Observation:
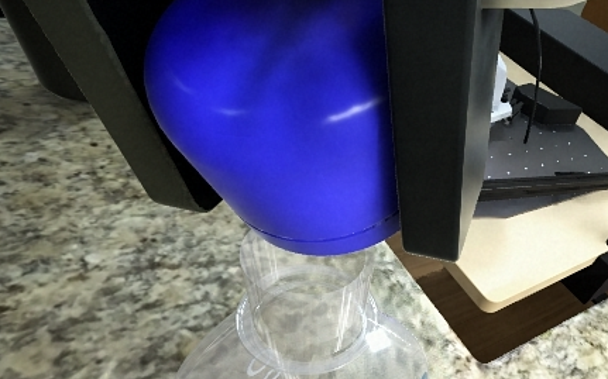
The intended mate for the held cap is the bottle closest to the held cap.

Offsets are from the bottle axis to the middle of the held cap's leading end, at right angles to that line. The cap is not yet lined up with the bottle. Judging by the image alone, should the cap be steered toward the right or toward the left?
Toward the left
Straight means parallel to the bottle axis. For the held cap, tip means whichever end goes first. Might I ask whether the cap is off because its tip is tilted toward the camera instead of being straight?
No
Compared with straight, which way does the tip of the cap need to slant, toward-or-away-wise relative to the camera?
Toward the camera
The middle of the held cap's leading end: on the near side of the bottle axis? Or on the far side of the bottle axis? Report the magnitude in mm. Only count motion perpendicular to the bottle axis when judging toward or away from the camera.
near side, 5.0 mm
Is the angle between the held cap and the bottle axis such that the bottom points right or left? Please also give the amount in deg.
right, 20°
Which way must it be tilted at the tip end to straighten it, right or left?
left
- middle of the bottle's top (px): (310, 252)
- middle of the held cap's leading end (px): (336, 165)
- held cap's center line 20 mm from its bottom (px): (273, 27)
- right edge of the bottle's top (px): (374, 255)
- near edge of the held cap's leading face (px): (347, 254)
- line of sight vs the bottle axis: 45°
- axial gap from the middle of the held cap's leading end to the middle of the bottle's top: 23.7 mm
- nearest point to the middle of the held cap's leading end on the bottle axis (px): (309, 143)
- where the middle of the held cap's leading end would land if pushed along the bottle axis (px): (331, 271)
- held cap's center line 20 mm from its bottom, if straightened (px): (344, 5)
